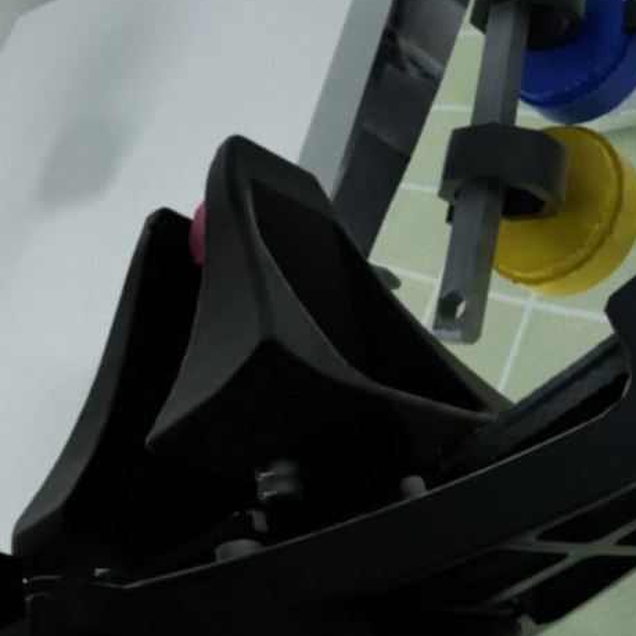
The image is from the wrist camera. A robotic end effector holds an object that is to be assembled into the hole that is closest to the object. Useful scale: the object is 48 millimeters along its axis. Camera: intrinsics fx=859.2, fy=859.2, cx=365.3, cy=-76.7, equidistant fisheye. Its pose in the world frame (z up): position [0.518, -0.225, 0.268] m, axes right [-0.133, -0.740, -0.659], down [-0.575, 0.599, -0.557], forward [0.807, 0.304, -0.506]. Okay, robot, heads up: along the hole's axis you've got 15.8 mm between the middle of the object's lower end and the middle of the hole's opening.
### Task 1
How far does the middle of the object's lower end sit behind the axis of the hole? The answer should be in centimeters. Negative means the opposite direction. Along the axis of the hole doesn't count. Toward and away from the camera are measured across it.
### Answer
0.24
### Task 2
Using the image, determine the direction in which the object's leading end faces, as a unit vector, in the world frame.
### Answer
[0.05, -0.10, -0.99]
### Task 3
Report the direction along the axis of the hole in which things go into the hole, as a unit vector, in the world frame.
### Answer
[0.00, 0.00, -1.00]
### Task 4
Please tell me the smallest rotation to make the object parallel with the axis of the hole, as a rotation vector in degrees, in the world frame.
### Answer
[6, 3, 0]
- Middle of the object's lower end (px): [398, 284]
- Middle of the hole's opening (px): [451, 305]
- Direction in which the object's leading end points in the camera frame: [0.72, 0.46, 0.51]
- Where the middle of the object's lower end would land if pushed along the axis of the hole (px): [443, 304]
